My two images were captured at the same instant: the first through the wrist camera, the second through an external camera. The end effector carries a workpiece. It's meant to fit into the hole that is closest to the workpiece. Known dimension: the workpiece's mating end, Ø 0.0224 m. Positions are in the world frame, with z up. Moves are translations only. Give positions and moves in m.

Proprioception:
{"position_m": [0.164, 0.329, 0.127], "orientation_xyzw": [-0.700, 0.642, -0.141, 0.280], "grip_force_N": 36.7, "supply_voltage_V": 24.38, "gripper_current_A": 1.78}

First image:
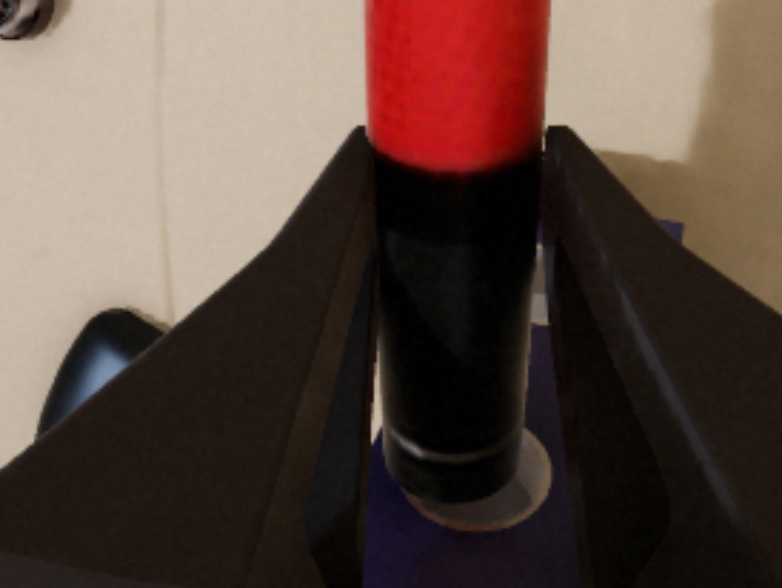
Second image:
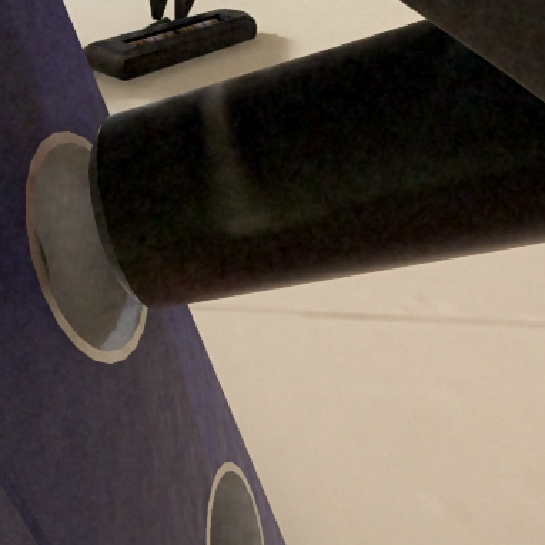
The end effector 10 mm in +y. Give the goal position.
[0.164, 0.339, 0.127]
